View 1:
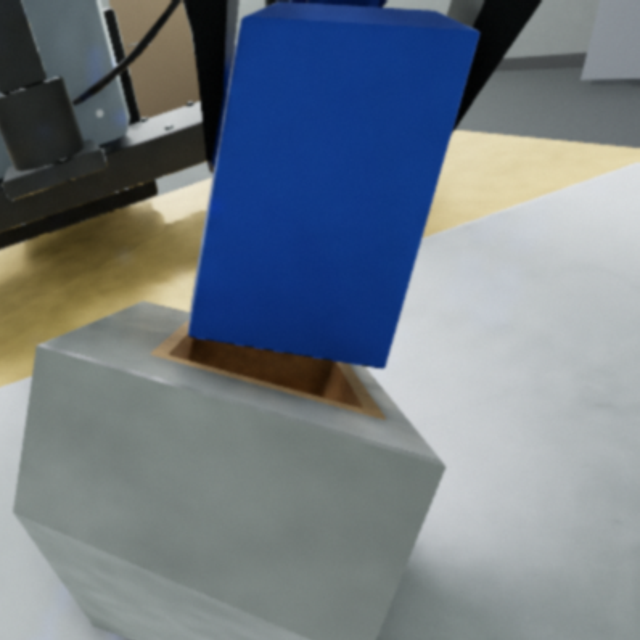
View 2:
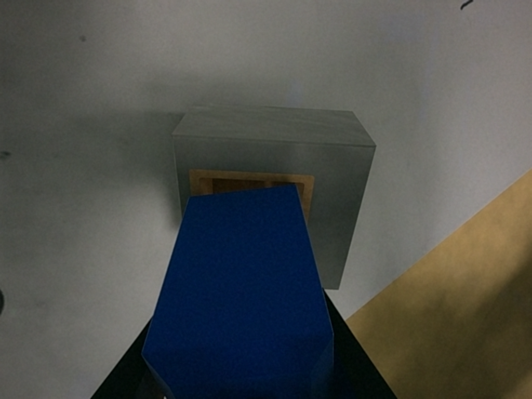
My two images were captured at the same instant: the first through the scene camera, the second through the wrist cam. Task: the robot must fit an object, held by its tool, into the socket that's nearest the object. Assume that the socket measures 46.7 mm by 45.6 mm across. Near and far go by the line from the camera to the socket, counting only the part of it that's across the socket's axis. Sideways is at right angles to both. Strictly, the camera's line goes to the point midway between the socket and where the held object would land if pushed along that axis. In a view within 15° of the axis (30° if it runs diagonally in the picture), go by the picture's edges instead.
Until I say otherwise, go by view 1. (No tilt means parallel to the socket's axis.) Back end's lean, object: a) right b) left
b

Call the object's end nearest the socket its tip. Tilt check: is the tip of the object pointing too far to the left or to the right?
right
